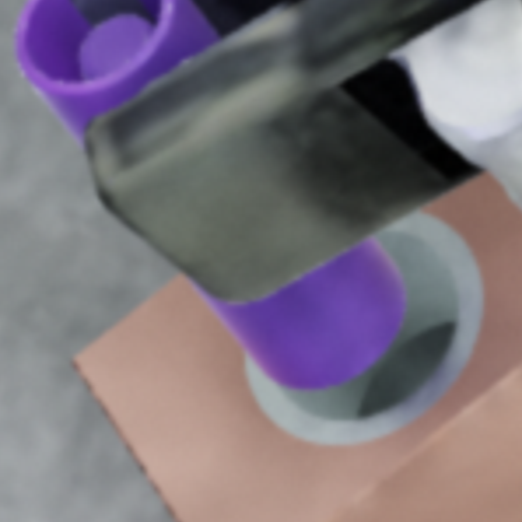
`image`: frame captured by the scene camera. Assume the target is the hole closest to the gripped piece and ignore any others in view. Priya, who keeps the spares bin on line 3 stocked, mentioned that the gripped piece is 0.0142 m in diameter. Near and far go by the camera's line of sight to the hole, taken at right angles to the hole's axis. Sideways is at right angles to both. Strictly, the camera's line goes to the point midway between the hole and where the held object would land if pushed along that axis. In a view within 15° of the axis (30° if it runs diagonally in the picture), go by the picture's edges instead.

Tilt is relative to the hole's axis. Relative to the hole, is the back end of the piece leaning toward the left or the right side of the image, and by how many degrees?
Toward the right side, 4 degrees

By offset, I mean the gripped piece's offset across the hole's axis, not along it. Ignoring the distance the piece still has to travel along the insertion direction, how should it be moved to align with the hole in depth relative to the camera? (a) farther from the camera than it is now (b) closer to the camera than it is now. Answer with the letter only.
a

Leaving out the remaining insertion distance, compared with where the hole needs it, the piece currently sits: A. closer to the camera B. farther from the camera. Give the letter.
A

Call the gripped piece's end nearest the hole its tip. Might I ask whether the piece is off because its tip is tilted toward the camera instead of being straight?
Yes

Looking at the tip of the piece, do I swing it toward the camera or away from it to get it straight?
Away

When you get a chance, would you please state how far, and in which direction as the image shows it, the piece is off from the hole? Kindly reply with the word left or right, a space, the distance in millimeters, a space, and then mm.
left 1.6 mm

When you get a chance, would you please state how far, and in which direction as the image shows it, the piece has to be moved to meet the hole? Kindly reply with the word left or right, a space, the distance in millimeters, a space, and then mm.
right 1.6 mm

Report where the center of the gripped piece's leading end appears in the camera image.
(328, 318)

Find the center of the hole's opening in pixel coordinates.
(363, 325)

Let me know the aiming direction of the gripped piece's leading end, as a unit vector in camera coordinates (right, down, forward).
[0.34, 0.47, 0.81]

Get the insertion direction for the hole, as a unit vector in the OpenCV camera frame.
[0.36, 0.39, 0.85]

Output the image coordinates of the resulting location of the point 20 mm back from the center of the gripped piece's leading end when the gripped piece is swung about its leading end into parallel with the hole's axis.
(220, 210)
